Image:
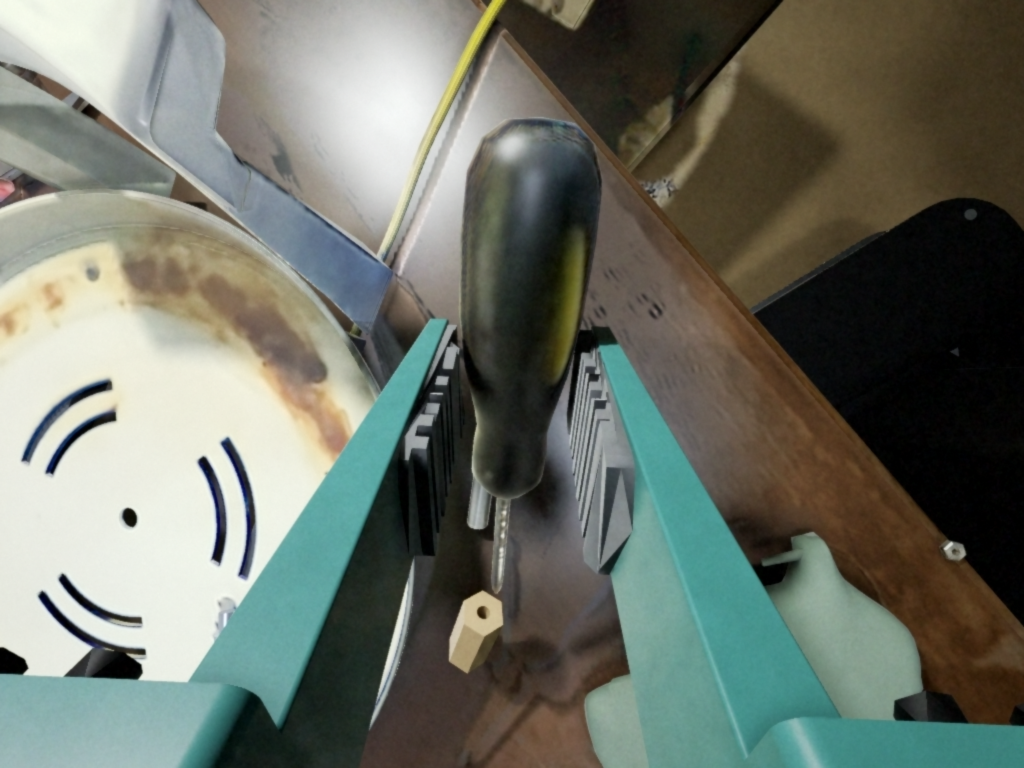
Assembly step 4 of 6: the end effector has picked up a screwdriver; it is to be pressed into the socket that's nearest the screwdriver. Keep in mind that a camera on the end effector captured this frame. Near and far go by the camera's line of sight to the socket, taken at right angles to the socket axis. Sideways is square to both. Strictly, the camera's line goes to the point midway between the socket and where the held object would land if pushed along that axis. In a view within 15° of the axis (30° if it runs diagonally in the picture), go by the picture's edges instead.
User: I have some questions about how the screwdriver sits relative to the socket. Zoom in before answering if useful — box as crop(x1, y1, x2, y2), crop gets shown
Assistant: crop(450, 520, 570, 640)
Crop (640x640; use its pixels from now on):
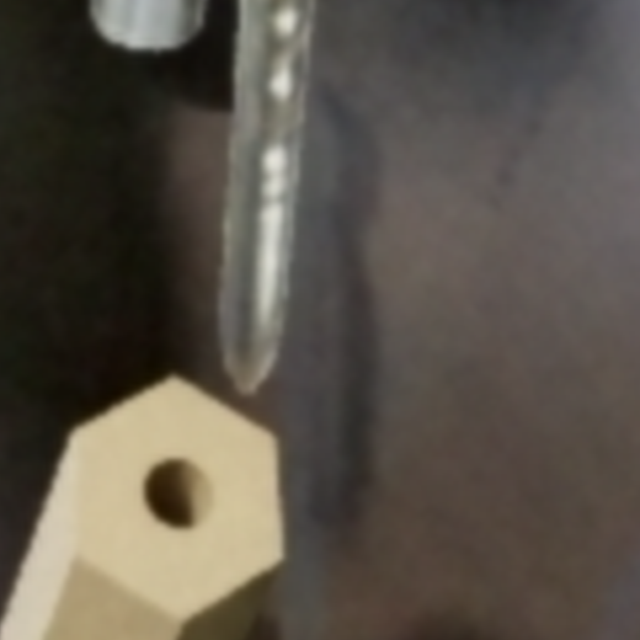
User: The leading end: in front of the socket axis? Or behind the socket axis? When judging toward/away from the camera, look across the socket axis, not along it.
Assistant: behind
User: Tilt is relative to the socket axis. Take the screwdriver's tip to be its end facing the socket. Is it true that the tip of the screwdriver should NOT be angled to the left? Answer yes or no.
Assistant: no
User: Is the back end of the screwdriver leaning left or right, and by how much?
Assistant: Left, 10°
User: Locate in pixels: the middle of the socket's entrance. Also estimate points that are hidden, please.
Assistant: [178, 493]
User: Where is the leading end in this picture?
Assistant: [245, 384]
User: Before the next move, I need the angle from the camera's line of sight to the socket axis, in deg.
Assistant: 28
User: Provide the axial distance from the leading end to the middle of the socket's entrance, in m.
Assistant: 0.0111
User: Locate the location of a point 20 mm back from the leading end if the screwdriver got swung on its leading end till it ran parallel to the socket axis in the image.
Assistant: [318, 221]
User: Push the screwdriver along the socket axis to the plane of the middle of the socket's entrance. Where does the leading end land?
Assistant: [209, 465]
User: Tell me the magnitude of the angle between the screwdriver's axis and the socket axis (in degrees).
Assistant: 10
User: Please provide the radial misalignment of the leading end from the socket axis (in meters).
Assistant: 0.0031
